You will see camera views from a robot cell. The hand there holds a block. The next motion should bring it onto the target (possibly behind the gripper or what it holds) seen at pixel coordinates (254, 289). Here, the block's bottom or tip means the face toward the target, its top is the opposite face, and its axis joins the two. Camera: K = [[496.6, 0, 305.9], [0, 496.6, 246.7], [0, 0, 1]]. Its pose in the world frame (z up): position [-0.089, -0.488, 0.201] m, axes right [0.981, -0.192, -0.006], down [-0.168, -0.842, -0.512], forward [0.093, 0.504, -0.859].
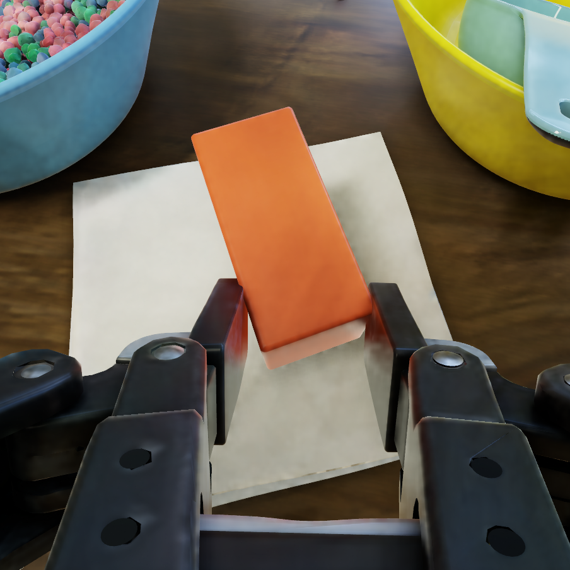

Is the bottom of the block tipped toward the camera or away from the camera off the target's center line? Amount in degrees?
Away, 10°
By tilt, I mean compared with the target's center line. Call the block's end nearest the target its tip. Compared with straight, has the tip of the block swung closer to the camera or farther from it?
farther
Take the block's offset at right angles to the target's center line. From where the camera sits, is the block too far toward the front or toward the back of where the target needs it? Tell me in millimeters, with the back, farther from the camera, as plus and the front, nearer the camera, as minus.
-2.4 mm
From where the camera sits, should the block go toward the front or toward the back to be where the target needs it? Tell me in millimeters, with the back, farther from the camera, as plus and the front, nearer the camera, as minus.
+2.4 mm
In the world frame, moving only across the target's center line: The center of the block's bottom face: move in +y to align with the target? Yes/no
Yes
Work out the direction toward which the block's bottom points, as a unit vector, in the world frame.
[0.01, 0.17, -0.99]
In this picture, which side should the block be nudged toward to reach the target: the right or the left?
It should be nudged toward the left.
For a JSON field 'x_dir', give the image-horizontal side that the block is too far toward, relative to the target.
right
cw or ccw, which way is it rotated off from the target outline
ccw
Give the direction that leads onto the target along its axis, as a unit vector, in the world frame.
[0.00, 0.00, -1.00]
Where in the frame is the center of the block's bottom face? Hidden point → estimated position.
(281, 259)
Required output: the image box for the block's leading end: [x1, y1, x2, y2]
[208, 164, 361, 371]
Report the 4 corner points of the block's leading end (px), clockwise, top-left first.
(208, 189), (292, 164), (361, 337), (268, 371)
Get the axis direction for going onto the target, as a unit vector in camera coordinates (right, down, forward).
[0.01, 0.51, 0.86]
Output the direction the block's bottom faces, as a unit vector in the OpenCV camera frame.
[-0.02, 0.36, 0.93]
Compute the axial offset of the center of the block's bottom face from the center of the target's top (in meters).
0.0221 m
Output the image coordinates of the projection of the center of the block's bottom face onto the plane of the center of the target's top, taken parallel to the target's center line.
(284, 291)
